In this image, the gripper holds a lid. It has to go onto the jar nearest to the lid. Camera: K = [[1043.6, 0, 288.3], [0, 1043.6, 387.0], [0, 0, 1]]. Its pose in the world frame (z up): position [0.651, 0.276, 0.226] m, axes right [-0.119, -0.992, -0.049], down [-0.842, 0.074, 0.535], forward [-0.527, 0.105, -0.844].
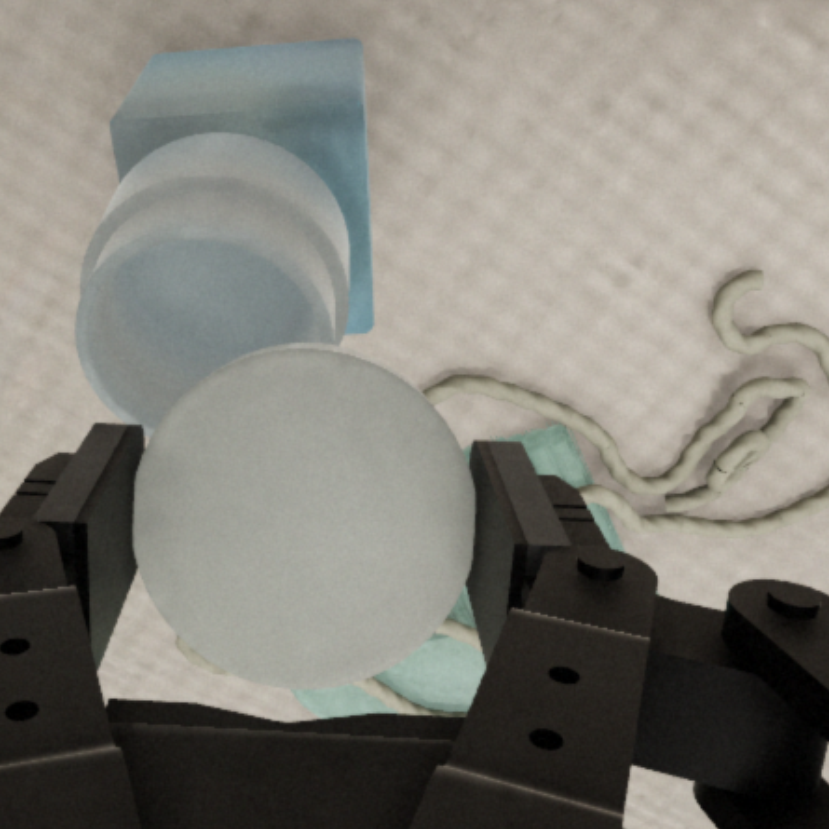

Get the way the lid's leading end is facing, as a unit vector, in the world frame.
[-0.45, 0.05, -0.89]
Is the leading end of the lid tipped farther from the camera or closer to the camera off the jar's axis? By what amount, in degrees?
27° farther
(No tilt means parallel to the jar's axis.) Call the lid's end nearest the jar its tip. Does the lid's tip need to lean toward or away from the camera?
It needs to lean toward the camera.
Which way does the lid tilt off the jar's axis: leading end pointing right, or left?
right
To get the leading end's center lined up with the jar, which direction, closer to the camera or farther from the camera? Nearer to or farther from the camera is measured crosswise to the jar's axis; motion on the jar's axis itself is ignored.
closer
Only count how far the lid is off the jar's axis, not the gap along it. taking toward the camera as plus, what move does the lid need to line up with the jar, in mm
+11 mm
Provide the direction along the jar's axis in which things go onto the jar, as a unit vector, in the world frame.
[0.00, 0.00, -1.00]
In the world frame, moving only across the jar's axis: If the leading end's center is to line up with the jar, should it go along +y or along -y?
+y
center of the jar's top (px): [203, 348]
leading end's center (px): [306, 498]
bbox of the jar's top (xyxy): [75, 229, 332, 452]
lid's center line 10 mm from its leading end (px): [304, 511]
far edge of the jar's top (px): [192, 453]
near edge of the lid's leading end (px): [333, 344]
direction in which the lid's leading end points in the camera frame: [0.05, -0.09, 0.99]
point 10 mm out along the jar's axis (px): [196, 378]
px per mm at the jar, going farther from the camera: 5.0
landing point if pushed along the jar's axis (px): [310, 418]
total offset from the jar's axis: 23 mm
